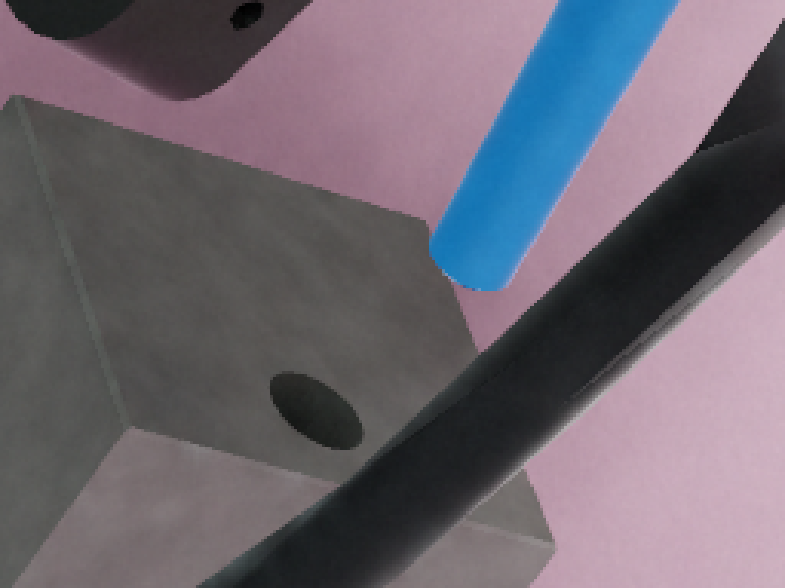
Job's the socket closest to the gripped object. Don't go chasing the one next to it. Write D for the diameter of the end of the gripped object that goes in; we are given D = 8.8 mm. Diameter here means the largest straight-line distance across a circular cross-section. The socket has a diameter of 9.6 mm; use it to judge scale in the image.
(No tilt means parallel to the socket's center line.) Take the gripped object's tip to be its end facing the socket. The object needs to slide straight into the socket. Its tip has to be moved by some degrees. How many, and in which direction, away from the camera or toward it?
7 degrees, toward the camera.
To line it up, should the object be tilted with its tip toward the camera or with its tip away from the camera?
Tilt it 7° with its tip toward the camera.
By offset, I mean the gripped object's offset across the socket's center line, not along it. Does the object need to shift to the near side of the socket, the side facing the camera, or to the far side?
far
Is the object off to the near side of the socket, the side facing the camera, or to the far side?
near
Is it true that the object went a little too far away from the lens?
No
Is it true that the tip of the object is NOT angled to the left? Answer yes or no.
yes
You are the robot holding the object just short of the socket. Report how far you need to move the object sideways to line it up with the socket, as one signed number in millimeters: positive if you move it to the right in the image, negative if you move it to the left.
-3.0 mm
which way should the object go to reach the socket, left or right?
left
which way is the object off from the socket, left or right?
right
